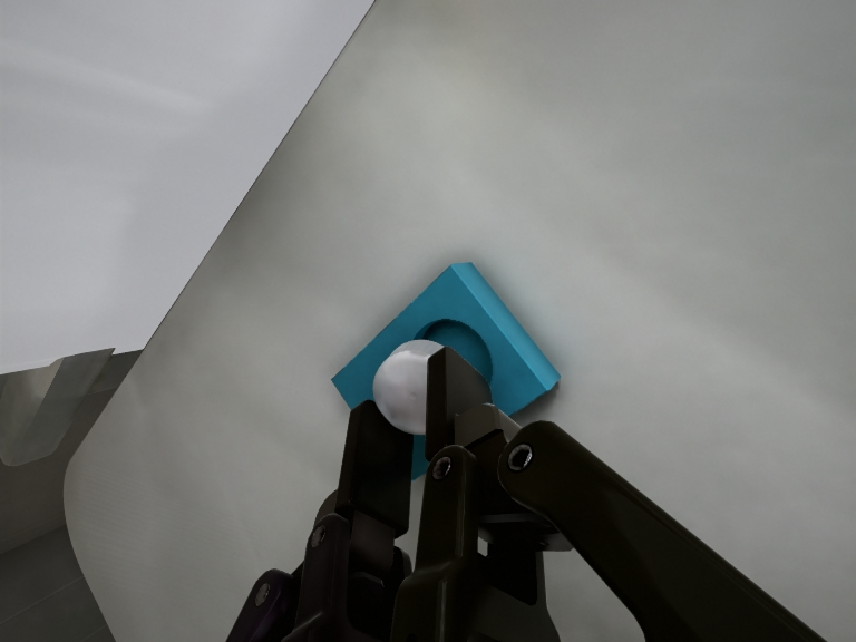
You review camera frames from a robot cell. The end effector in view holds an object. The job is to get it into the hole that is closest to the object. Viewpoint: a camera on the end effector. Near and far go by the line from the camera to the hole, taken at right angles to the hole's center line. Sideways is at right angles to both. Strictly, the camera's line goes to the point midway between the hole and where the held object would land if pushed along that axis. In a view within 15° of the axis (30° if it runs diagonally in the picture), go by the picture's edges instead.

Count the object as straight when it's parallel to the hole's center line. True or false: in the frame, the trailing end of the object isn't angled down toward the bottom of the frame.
False
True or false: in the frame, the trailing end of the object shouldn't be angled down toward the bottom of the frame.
True
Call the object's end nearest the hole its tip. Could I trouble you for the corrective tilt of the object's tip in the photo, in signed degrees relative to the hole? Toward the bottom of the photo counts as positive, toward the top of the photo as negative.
+12°
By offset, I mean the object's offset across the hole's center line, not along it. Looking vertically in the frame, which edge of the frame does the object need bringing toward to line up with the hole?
The top edge
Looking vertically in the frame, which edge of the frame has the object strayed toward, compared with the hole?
The bottom edge
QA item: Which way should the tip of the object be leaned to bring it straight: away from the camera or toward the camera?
The tip should be leaned 6° toward the camera.
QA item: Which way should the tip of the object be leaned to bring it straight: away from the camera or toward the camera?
The tip should be leaned 6° toward the camera.
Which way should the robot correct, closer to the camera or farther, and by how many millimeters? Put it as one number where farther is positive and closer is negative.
-2 mm
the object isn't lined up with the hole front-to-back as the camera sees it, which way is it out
back, away from the camera
